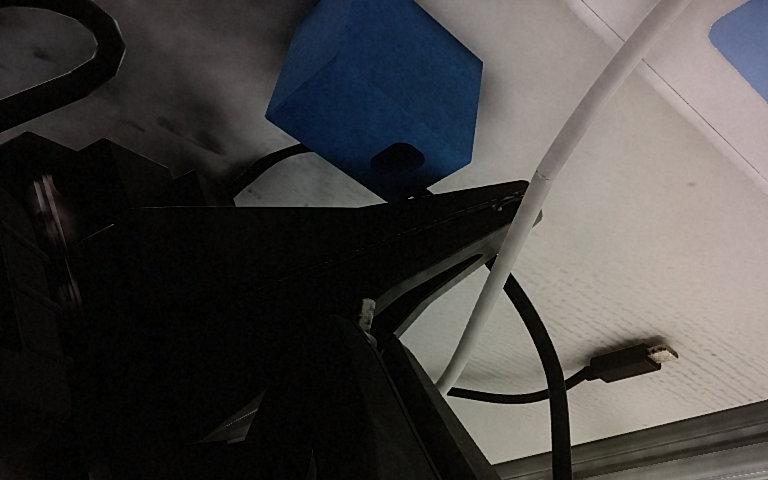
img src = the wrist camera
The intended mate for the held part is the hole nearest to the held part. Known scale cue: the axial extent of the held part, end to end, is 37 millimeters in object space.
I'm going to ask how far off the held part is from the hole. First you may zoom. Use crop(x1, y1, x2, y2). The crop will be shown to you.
crop(250, 70, 510, 330)
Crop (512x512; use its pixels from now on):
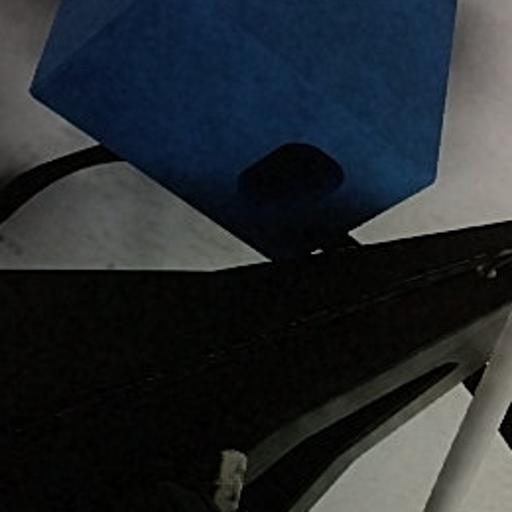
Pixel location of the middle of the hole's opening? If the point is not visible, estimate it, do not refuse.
[289, 180]
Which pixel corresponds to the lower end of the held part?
[212, 465]
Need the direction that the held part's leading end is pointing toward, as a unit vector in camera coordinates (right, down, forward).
[0.17, -0.80, 0.57]
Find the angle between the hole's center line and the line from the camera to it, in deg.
49
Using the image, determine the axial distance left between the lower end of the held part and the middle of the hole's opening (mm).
32
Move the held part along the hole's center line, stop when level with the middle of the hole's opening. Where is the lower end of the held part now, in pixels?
[270, 189]
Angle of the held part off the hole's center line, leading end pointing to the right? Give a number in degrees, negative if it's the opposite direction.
1
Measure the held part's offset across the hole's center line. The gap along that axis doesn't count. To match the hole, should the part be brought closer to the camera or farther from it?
Closer
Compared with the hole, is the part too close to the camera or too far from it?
Too far
